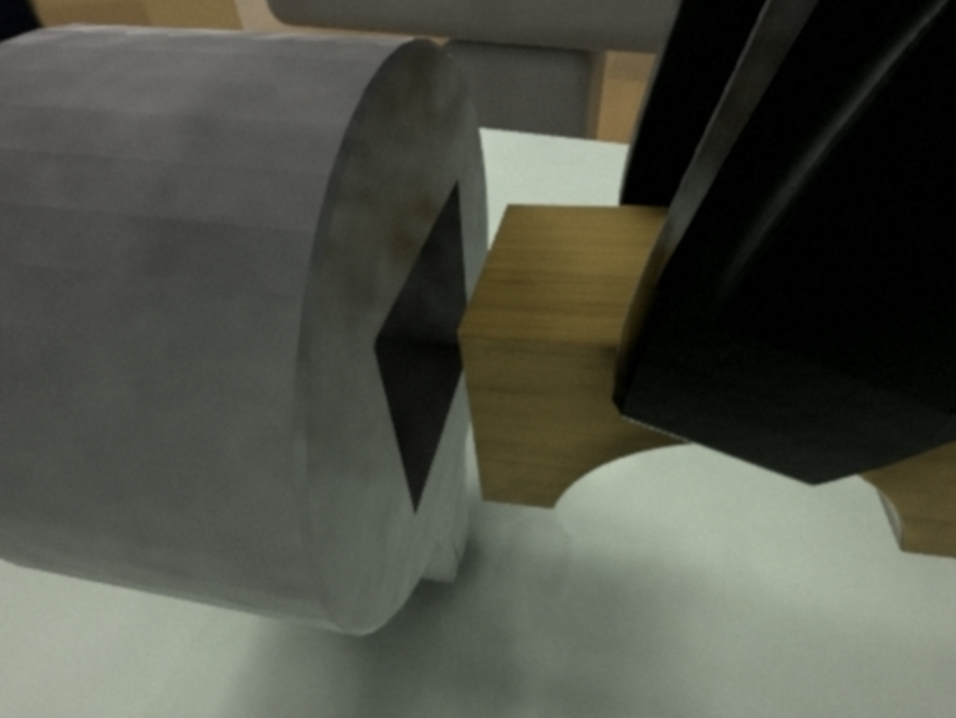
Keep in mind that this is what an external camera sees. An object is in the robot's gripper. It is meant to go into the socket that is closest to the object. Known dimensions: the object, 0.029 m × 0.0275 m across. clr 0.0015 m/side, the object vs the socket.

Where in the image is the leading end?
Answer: (494, 349)

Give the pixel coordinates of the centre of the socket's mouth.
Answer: (436, 346)

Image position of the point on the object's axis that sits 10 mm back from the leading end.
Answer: (570, 354)

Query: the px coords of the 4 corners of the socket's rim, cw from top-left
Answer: (458, 176), (470, 347), (415, 517), (372, 344)

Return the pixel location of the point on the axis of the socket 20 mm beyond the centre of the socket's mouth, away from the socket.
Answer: (593, 366)

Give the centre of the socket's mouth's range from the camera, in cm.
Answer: 7.0 cm

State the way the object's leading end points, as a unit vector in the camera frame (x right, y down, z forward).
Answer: [-0.98, -0.08, 0.18]

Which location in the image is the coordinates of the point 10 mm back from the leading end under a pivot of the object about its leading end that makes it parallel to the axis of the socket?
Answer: (570, 358)

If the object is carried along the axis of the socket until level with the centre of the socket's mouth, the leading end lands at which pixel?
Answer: (442, 343)

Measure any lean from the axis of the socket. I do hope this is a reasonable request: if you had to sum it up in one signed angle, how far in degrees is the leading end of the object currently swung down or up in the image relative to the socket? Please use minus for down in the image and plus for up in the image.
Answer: -3°

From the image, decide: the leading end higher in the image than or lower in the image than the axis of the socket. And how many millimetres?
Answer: 1 mm higher

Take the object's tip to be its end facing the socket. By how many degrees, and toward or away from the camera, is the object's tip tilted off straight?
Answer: 2 degrees, away from the camera.

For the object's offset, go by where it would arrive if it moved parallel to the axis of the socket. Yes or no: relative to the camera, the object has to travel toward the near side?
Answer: Yes

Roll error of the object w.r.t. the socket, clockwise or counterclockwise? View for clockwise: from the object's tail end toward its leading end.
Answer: clockwise
